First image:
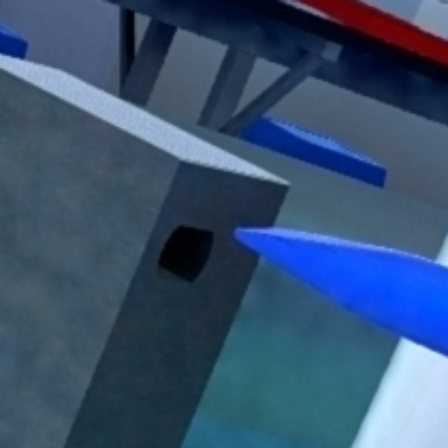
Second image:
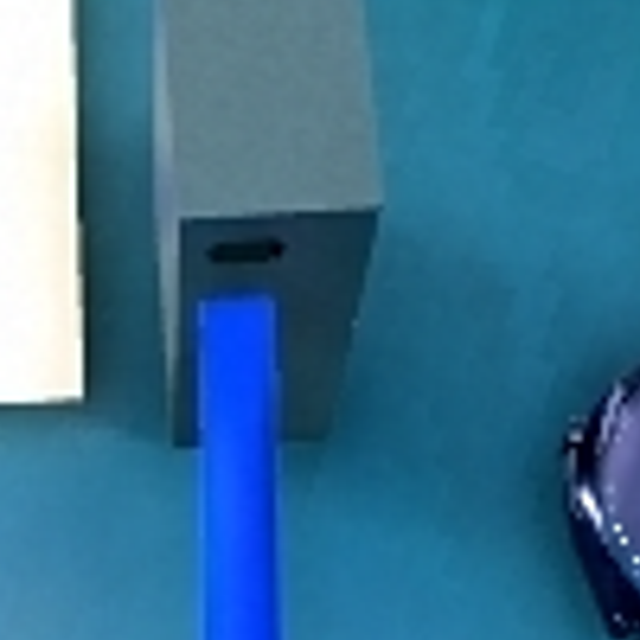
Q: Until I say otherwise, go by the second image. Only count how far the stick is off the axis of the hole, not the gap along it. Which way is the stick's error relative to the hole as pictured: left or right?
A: Left

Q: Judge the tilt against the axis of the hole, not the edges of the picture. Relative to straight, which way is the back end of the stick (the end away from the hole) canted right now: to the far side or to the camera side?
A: Camera side

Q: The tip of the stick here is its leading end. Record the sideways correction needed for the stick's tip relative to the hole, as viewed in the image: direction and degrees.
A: Left, 3.5°

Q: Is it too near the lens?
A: Yes

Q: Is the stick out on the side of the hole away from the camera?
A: No
